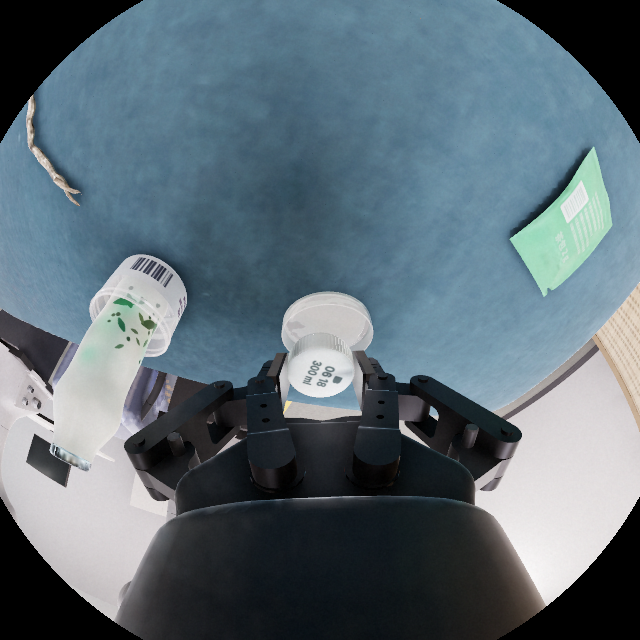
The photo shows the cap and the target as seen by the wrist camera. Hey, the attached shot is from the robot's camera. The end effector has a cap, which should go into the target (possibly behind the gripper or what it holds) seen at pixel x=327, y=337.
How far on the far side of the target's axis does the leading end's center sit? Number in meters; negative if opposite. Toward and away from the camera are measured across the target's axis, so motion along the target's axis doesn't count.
0.006
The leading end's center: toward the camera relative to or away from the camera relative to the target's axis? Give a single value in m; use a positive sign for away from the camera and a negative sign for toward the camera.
0.006
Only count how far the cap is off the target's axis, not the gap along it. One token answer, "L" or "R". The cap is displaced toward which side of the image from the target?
L
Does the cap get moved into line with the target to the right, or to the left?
right
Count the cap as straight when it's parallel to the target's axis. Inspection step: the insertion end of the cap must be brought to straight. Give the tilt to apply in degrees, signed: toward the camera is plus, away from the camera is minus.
17°
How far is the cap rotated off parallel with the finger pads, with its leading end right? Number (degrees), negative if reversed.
0
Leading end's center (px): (320, 357)
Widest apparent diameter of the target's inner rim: 89 px
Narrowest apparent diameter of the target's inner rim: 57 px
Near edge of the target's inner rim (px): (327, 304)
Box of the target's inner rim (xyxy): [282, 305, 371, 362]
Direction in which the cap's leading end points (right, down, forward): [-0.02, -0.49, 0.87]
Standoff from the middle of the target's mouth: 0.011 m
